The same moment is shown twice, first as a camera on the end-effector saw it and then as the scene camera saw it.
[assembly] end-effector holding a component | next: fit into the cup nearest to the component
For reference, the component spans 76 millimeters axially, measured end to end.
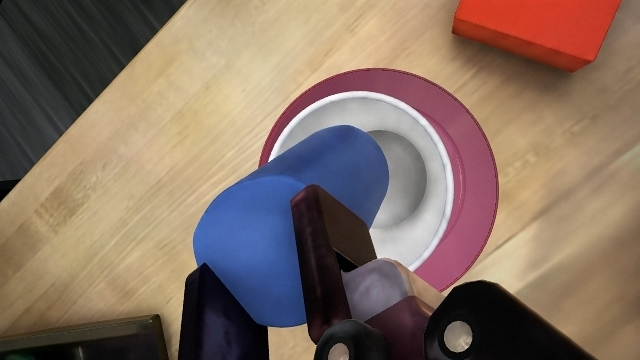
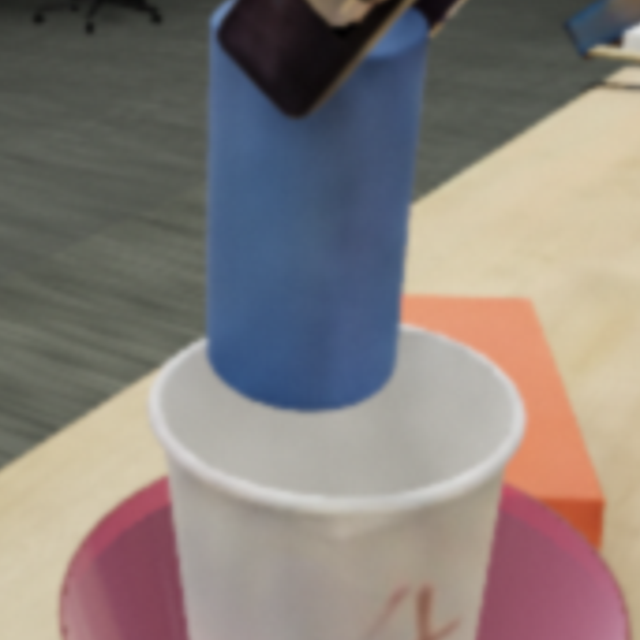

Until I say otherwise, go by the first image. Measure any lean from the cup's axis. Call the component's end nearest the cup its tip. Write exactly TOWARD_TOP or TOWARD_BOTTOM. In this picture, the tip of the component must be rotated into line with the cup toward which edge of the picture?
TOWARD_BOTTOM

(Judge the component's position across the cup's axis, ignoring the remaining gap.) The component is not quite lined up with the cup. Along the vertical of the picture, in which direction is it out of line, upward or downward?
Upward

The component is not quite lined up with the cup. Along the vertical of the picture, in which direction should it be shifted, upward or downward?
Downward

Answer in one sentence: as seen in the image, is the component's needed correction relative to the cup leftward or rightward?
Its needed correction is rightward.

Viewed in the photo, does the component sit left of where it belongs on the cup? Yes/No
Yes

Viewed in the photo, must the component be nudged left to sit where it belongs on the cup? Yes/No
No
